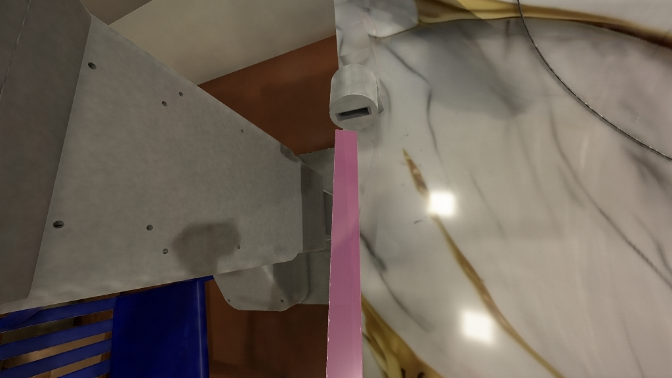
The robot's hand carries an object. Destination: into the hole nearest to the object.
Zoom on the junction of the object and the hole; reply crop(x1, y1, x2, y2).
crop(290, 80, 410, 200)
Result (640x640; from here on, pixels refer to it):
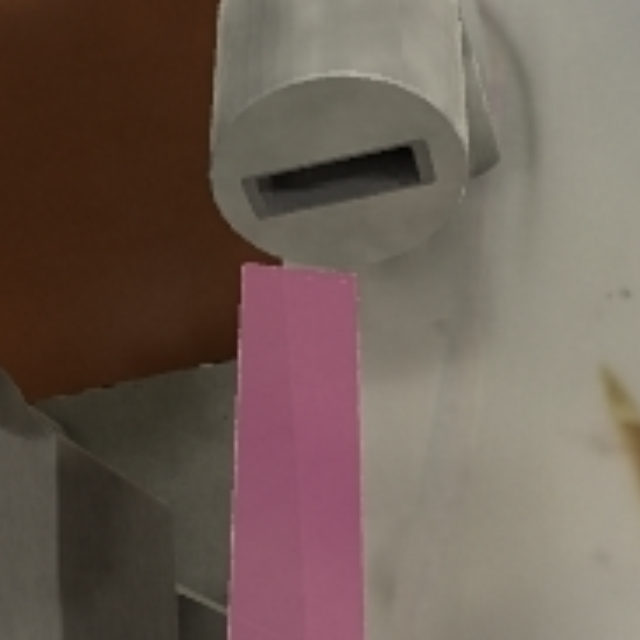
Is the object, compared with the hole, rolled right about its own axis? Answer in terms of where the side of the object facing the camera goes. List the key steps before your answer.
Across its leading end, its midline runs from (242,264) to (355,278)
Matched to the hole, that would run from (245,282) to (355,259)
So it's rolled about 26° right
Answer: Yes
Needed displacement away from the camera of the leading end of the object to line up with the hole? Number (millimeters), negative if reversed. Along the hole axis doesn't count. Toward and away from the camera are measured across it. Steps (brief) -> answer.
Leading end at (299,271), hole at (337,180)
Gap along the axis ≈ 5.2 mm
Pushed straight in, it lands at (300,247)
Its miss has a component of 66.1 px away from the camera
Scale that way ≈ 4.41 px/mm
Offset = 66.1 / 4.41 = 15.0 mm
Answer: -15.0
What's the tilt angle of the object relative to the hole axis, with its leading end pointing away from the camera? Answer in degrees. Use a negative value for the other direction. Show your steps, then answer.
Leading end at (299,271)
50 mm back along its center line: (297,523)
If it were straight, that would be at (294,533)
The difference has a component of 10.1 px toward the camera
At about 3.31 px/mm, that's 10.1 / 3.31 = 3.1 mm
Its back end leans asin(3.1 / 50) = 4° that way, so its leading end points away from the camera
Answer: 4
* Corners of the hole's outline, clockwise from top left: (254,178), (411,144), (421,182), (269,214)
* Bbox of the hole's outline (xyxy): [254, 144, 421, 214]
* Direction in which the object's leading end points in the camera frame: [0.03, -0.86, 0.50]
